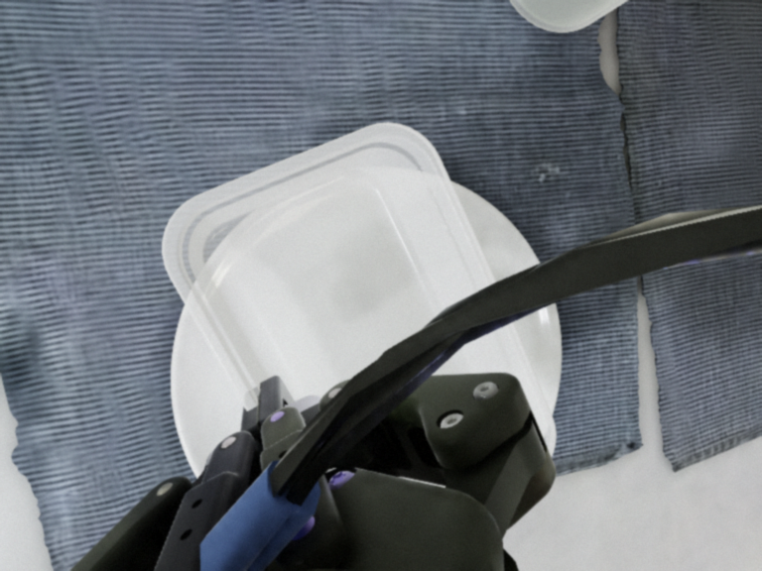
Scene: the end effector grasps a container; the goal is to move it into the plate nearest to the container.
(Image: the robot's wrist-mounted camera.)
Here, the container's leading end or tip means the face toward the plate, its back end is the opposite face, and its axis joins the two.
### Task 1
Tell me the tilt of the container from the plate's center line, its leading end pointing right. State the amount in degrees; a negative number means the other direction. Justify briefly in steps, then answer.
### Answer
Leading end at [352, 333]
30 mm back along its center line: [370, 347]
If it were straight, that would be at [369, 346]
The difference has a component of 1.6 px right
At about 2.45 px/mm, that's 1.6 / 2.45 = 0.7 mm
Its back end leans asin(0.7 / 30) = 1° that way, so its leading end points left
Answer: -1
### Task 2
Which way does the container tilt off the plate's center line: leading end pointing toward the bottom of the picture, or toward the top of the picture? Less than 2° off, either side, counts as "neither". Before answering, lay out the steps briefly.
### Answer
Leading end at [352, 333]
30 mm back along its center line: [370, 347]
If it were straight, that would be at [369, 346]
The difference has a component of 1.5 px toward the bottom of the picture
At about 2.49 px/mm, that's 1.5 / 2.49 = 0.6 mm
Its back end leans asin(0.6 / 30) = 1° that way, so its leading end points toward the top of the picture
Answer: neither
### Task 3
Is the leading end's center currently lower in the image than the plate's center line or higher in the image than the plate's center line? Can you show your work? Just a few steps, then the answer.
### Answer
Leading end at [352, 333], plate at [387, 370]
Gap along the axis ≈ 7.9 mm
Pushed straight in, it lands at [348, 330]
Its miss has a component of 41.6 px toward the top of the picture
Scale that way ≈ 2.06 px/mm
Offset = 41.6 / 2.06 = 20.2 mm
Answer: higher
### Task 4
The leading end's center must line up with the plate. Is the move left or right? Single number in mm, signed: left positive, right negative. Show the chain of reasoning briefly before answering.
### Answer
Leading end at [352, 333], plate at [387, 370]
Gap along the axis ≈ 7.9 mm
Pushed straight in, it lands at [348, 330]
Its miss has a component of 38.4 px left
Scale that way ≈ 2.02 px/mm
Offset = 38.4 / 2.02 = 19.0 mm
Answer: -19.0
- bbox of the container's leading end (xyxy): [194, 160, 479, 498]
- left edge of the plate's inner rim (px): [178, 385]
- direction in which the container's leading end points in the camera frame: [-0.30, -0.09, 0.95]
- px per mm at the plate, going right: 2.0
